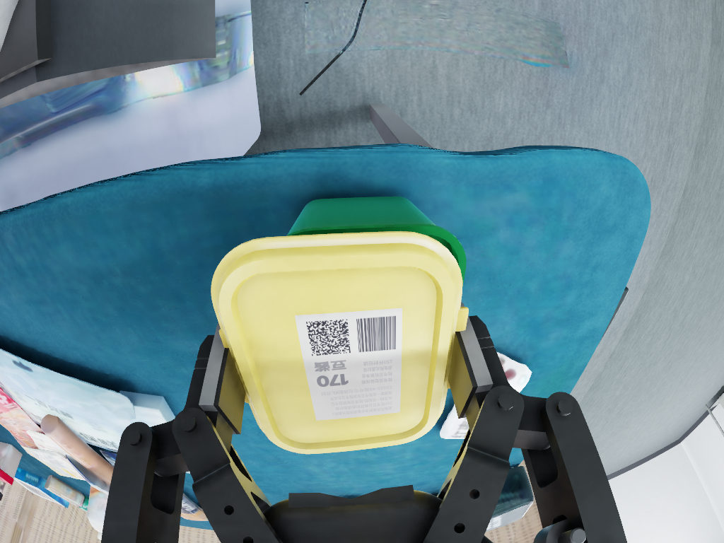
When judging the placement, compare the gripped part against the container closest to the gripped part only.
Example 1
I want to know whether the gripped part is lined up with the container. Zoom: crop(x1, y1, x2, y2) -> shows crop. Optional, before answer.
crop(150, 93, 600, 543)
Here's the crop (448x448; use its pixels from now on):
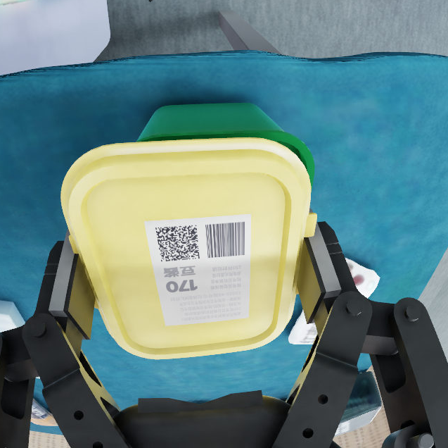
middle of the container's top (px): (219, 235)
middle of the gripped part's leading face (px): (194, 272)
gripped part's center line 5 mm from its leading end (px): (195, 282)
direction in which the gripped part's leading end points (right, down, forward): [-0.07, -0.46, 0.89]
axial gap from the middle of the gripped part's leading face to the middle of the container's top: 2.37 cm
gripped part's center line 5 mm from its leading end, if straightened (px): (195, 284)
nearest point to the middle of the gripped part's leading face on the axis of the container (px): (225, 281)
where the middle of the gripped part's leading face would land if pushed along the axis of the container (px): (192, 226)

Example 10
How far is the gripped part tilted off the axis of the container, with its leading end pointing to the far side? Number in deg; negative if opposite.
7

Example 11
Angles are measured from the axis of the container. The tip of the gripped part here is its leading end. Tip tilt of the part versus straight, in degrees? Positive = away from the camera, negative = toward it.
+7°

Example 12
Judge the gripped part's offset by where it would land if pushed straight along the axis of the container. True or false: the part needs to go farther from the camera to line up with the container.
True

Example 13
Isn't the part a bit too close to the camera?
Yes
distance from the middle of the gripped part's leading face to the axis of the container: 1.23 cm
